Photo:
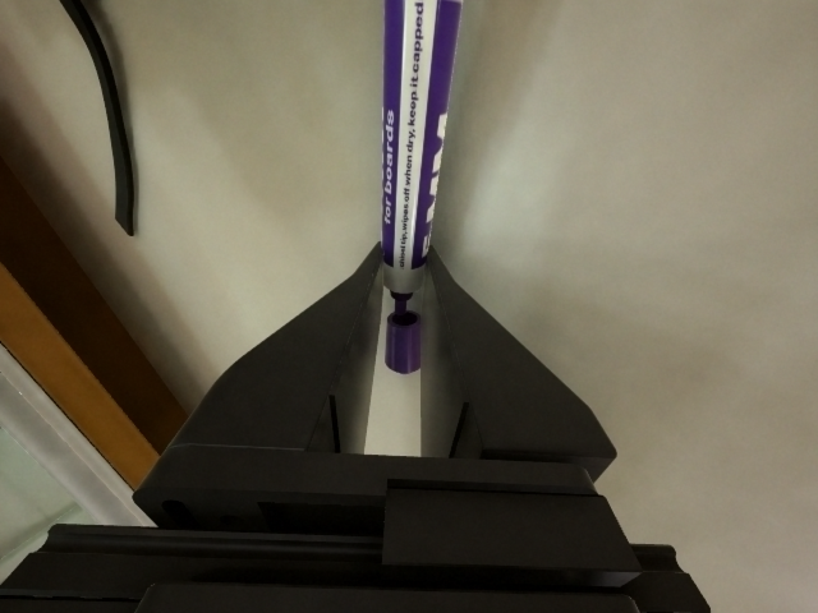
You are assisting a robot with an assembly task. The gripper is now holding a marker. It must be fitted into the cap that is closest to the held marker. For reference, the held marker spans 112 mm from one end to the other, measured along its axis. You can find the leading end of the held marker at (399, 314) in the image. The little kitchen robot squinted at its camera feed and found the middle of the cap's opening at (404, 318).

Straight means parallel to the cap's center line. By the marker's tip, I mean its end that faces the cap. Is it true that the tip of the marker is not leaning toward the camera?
Yes

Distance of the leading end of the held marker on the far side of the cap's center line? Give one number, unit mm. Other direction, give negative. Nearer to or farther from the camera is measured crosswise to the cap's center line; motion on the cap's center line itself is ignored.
2.3

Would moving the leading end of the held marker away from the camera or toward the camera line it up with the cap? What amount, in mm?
toward, 2.3 mm

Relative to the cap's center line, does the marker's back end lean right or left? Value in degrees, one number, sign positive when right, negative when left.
3

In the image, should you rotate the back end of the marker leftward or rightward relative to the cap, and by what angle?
Leftward, 3°

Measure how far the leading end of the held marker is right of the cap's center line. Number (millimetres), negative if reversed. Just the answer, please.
-2.0

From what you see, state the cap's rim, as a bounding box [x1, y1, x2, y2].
[391, 311, 417, 325]

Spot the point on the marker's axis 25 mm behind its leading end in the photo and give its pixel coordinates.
(403, 267)

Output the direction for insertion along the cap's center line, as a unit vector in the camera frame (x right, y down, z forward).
[-0.01, 0.87, 0.50]

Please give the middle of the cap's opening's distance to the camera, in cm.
12.4 cm

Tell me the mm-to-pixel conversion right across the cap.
2.3

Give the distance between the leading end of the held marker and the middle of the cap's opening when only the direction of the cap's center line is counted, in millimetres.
0.6 mm

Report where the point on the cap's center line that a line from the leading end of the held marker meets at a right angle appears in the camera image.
(404, 317)

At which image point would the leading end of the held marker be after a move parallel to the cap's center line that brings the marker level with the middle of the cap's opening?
(399, 315)

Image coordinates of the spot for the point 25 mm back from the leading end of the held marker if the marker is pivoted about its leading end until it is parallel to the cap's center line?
(399, 259)
